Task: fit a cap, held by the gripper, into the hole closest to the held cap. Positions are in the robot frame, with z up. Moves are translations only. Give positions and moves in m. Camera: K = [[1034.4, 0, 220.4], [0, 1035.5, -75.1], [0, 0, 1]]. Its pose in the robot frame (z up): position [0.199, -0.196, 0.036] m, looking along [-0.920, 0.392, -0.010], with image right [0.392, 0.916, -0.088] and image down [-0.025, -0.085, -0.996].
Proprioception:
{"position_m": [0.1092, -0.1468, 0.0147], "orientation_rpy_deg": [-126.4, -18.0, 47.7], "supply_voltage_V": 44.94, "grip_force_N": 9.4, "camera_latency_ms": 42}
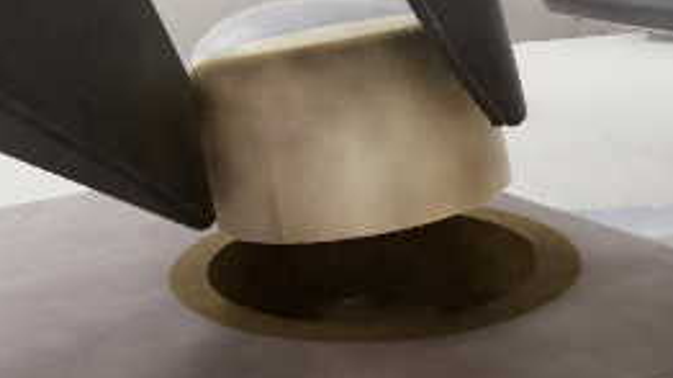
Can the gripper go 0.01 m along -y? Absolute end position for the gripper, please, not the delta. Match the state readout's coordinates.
[0.1092, -0.1568, 0.0147]
